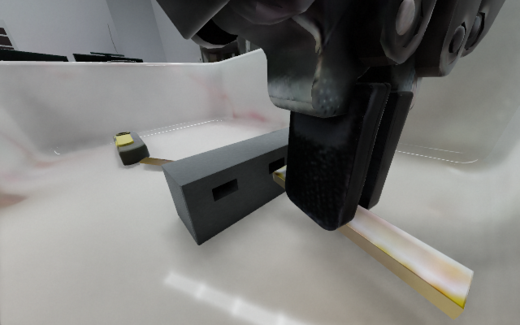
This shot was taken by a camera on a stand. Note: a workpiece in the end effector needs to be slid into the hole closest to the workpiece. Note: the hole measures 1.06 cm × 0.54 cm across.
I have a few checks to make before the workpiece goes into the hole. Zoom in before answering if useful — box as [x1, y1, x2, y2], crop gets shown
[210, 140, 310, 240]
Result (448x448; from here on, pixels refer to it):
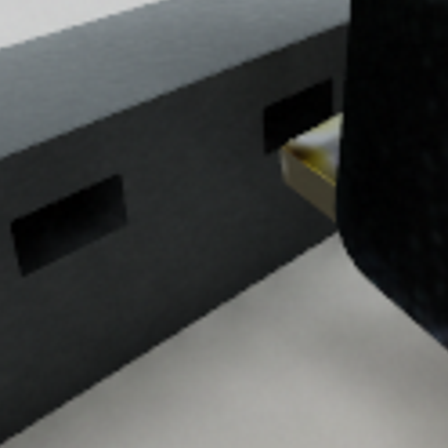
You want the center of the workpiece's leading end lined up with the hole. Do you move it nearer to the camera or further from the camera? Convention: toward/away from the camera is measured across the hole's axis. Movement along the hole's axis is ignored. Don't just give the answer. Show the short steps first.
Leading end at x=316, y=142, hole at x=299, y=115
Gap along the axis ≈ 4.5 mm
Pushed straight in, it lands at x=284, y=129
Its miss has a component of 9.4 px nearer to the camera
Scale that way ≈ 6.11 px/mm
Offset = 9.4 / 6.11 = 1.5 mm
Final answer: further
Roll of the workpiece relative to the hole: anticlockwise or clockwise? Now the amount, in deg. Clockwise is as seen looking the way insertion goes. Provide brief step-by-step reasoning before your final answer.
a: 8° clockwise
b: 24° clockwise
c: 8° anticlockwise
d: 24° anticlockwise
Across its leading end, its midline runs from x=278, y=161 to x=352, y=123
Matched to the hole, that would run from x=278, y=156 to x=352, y=128
So it's rolled about 8° anticlockwise
Final answer: c
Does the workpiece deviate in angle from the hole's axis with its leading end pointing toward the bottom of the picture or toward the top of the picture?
up
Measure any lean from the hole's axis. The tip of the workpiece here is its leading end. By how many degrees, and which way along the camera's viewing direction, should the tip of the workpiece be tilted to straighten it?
6° toward the camera
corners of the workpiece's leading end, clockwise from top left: x=275, y=143, x=351, y=105, x=354, y=141, x=280, y=179
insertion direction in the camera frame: [-0.66, -0.26, 0.71]
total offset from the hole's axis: 2.5 mm
